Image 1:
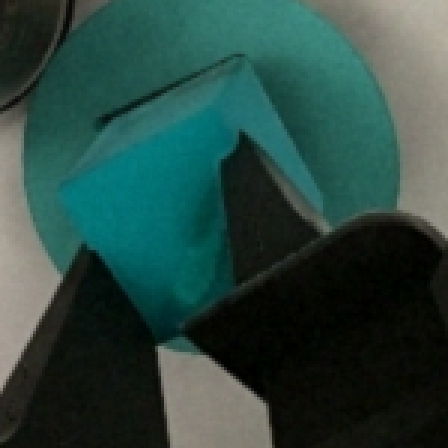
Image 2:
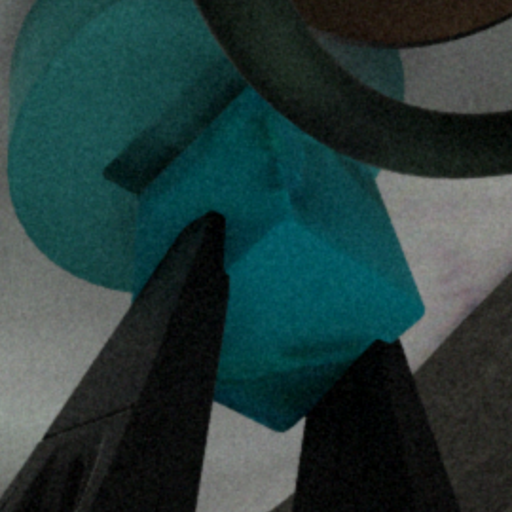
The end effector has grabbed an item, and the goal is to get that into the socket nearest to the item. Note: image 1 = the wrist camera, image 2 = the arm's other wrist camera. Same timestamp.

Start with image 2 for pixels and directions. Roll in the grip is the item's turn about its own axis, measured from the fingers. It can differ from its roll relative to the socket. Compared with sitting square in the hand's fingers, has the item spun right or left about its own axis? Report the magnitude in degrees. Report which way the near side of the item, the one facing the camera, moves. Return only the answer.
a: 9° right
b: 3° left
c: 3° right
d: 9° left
a
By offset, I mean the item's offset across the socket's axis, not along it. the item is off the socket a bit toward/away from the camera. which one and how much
away, 4 mm
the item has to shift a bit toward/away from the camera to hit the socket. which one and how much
toward, 4 mm
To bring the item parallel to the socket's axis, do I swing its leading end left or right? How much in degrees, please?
left, 8°
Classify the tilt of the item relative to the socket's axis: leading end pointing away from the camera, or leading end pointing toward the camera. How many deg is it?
away, 7°
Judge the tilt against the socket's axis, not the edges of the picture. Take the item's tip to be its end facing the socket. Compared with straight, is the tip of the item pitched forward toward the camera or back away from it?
The tip is pitched back away from the camera.
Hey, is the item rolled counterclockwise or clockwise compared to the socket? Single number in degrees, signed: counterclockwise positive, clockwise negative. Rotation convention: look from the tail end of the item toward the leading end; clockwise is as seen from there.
+3
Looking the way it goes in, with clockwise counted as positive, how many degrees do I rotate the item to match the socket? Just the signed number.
+3
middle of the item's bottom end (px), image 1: (212, 161)
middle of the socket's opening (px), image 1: (202, 166)
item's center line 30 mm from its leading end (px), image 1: (182, 209)
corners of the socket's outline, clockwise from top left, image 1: (91, 121), (243, 50), (320, 212), (163, 278)
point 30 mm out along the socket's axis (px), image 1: (188, 194)
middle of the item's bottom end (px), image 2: (256, 179)
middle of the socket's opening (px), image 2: (228, 149)
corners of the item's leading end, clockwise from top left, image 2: (129, 192), (258, 72), (372, 167), (254, 271)
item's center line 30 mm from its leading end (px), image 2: (280, 286)
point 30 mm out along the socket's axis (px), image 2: (271, 248)
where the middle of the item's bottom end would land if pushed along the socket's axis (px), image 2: (244, 154)
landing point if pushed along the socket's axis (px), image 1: (216, 154)
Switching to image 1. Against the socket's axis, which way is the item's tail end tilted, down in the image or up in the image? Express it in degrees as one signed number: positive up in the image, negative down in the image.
-8
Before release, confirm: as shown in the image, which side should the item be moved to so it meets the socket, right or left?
Left
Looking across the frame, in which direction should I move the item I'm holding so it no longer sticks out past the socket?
To the left.
